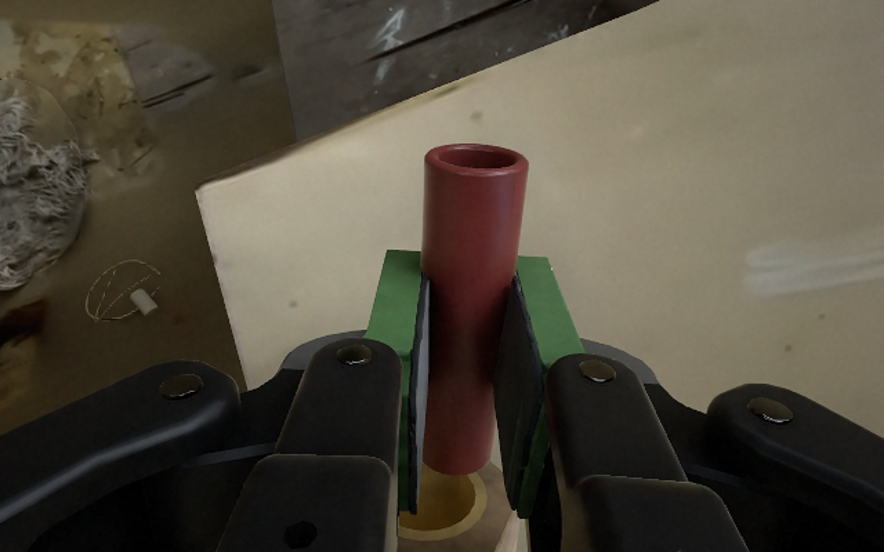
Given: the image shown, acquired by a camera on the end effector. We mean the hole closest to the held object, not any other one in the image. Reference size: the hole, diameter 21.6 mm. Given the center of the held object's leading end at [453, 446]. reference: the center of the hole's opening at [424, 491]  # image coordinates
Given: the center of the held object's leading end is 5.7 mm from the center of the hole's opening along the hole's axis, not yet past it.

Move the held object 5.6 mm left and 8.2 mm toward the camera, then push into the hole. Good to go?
No. Tilt the held object's tail end 8° away from the camera, pivoting on its leading end. Then make that move, and slide it straight in.
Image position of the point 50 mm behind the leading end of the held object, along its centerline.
[470, 242]
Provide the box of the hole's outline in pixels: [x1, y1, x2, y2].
[373, 458, 475, 530]
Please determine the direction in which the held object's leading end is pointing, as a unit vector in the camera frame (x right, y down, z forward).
[-0.05, 0.88, 0.47]
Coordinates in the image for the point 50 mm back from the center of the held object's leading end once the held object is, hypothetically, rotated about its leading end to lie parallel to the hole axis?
[471, 230]
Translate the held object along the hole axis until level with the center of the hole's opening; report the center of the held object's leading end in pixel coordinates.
[452, 467]
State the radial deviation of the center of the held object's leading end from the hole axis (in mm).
9.9 mm
